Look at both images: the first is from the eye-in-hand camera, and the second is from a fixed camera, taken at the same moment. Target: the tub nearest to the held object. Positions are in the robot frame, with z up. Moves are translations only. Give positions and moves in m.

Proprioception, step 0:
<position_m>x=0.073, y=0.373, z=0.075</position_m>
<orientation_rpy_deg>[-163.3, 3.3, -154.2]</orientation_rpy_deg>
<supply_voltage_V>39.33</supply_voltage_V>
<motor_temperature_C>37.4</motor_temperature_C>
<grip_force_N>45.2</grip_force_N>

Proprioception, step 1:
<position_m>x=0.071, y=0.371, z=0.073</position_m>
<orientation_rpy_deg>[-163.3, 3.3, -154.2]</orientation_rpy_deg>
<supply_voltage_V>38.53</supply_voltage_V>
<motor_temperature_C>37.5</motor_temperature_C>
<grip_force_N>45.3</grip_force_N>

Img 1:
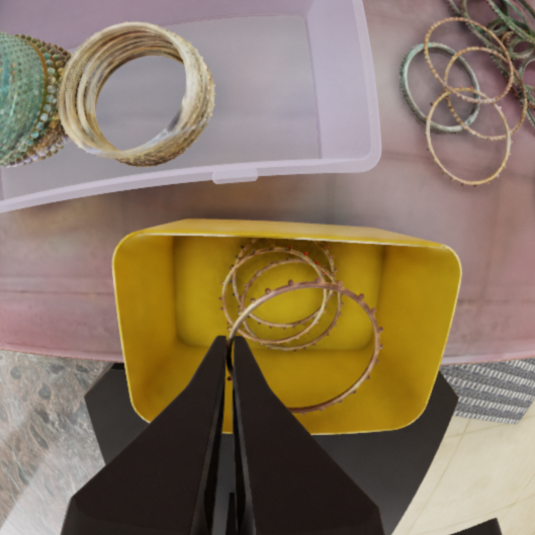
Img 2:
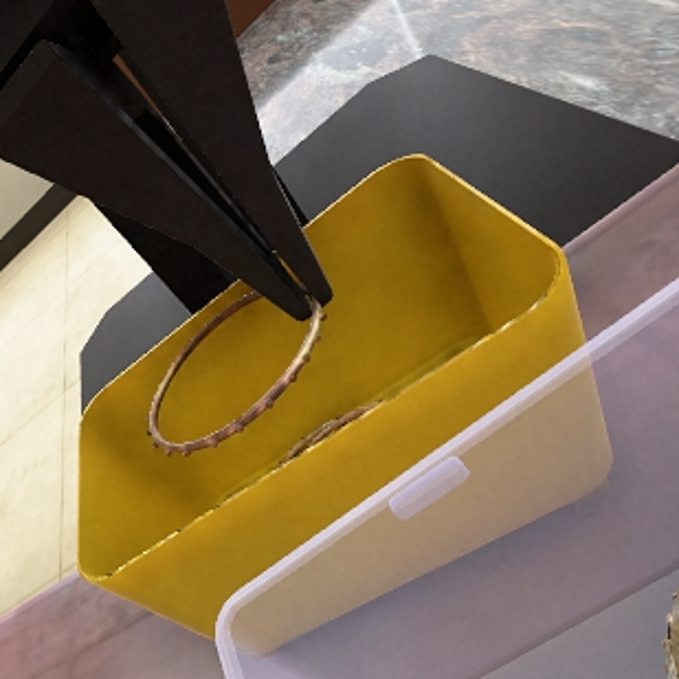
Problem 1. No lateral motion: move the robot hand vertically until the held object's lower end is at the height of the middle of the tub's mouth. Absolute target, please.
x=0.071, y=0.371, z=0.070
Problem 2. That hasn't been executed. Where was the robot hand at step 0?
x=0.073, y=0.373, z=0.075
